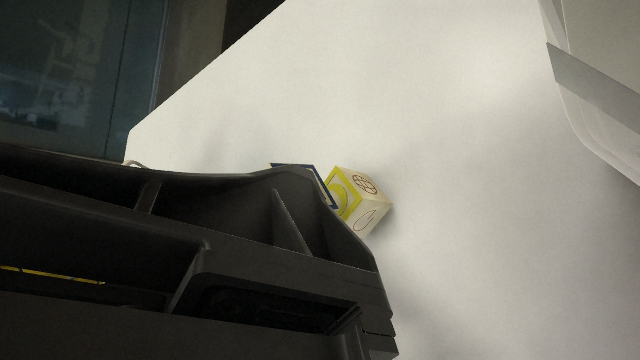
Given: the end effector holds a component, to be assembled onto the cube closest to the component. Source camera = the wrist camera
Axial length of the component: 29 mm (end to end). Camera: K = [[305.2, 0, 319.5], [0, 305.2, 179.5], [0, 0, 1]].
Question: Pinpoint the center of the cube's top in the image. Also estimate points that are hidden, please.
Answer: (334, 200)
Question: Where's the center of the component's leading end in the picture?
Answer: (310, 202)
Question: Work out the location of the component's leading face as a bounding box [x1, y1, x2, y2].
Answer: [285, 163, 340, 240]
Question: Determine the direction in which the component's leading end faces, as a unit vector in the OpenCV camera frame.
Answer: [0.68, -0.01, 0.73]
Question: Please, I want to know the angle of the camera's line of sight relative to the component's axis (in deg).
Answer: 45
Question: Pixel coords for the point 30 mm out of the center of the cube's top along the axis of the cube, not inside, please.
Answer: (292, 193)
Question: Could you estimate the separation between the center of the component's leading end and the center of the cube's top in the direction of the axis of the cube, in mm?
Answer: 18.9
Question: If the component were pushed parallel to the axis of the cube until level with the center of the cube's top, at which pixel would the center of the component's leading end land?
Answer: (335, 206)
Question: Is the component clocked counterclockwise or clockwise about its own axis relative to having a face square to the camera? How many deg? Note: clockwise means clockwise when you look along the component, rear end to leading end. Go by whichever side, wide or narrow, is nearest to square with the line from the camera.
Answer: 32 degrees counterclockwise
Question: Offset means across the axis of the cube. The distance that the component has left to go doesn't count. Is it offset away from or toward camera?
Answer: Toward
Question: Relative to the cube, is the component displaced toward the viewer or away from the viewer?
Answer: Toward the viewer
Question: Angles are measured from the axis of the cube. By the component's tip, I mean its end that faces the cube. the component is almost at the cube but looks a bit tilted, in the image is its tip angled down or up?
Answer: its tip is angled up.
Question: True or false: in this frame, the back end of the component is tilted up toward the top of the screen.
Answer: False
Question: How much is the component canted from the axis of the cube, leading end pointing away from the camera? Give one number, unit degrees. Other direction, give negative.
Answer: 5
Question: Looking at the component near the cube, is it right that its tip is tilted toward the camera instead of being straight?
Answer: No
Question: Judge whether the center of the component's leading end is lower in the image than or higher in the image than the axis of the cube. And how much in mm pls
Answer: 3.3 mm lower
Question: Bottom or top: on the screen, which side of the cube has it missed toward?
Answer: bottom
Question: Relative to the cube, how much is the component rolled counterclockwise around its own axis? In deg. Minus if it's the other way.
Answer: -12
